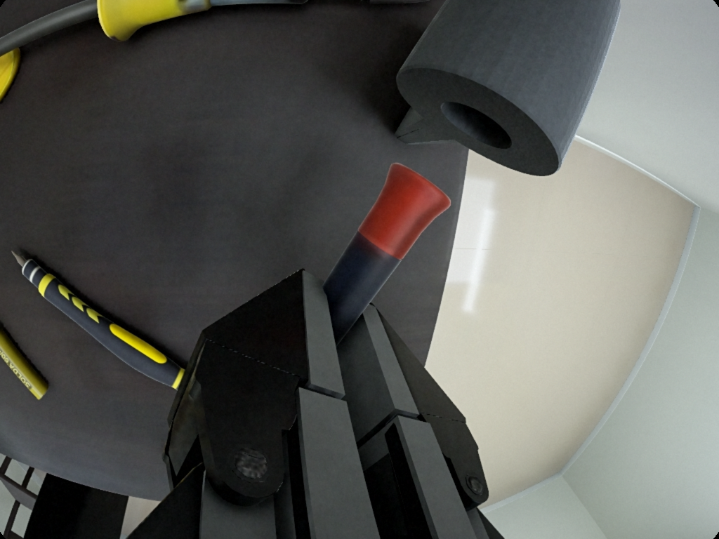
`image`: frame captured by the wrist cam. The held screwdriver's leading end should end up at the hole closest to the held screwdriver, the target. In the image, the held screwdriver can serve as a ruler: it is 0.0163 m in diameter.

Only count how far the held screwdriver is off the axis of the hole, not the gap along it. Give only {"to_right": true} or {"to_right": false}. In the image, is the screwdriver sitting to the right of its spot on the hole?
{"to_right": false}
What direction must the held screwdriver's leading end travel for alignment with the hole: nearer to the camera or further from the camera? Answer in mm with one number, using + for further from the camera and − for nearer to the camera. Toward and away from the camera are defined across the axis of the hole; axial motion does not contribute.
-0.2
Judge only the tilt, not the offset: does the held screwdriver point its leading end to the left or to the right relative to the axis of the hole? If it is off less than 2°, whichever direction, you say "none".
Right
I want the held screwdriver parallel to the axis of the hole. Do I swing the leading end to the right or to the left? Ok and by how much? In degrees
Left, 4°
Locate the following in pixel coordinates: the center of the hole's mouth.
(475, 126)
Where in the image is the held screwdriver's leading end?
(422, 181)
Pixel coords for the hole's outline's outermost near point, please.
(484, 113)
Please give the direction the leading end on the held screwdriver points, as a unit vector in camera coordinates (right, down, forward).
[0.55, -0.80, -0.22]
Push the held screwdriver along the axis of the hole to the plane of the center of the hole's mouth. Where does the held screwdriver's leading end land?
(460, 117)
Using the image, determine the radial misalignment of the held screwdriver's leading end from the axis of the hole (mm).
4.1 mm
